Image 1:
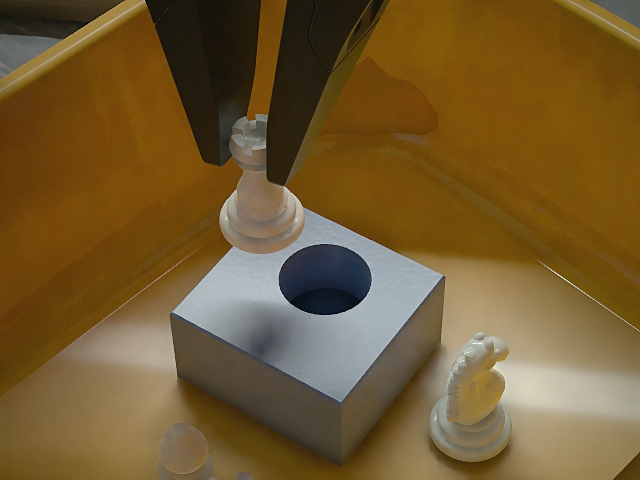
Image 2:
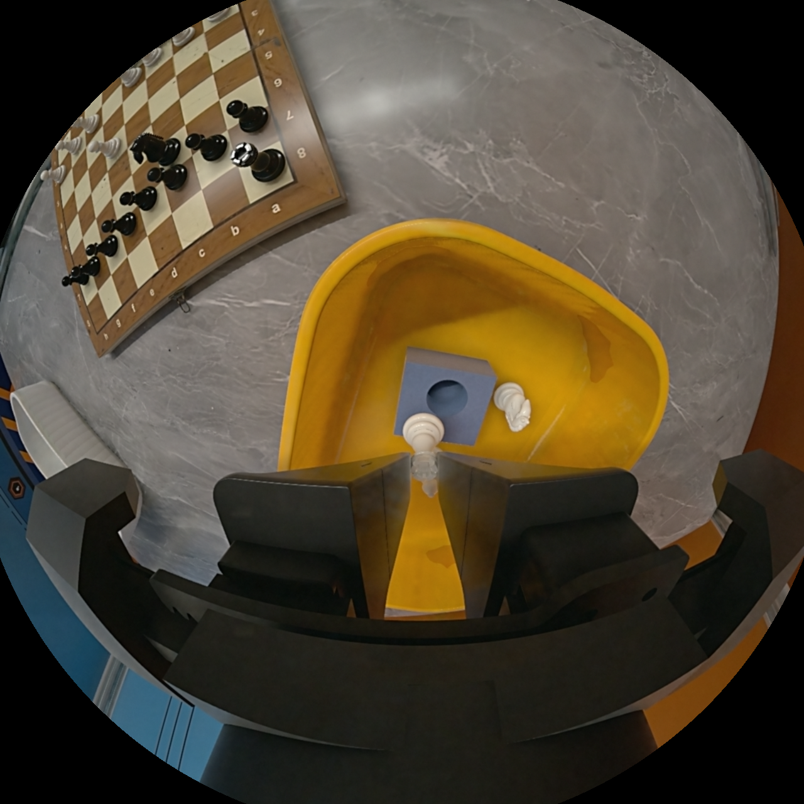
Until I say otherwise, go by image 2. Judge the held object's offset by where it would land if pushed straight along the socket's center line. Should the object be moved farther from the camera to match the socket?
No
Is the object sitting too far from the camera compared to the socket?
Yes
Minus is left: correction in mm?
13 mm
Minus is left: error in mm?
-13 mm
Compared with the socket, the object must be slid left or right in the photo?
Right
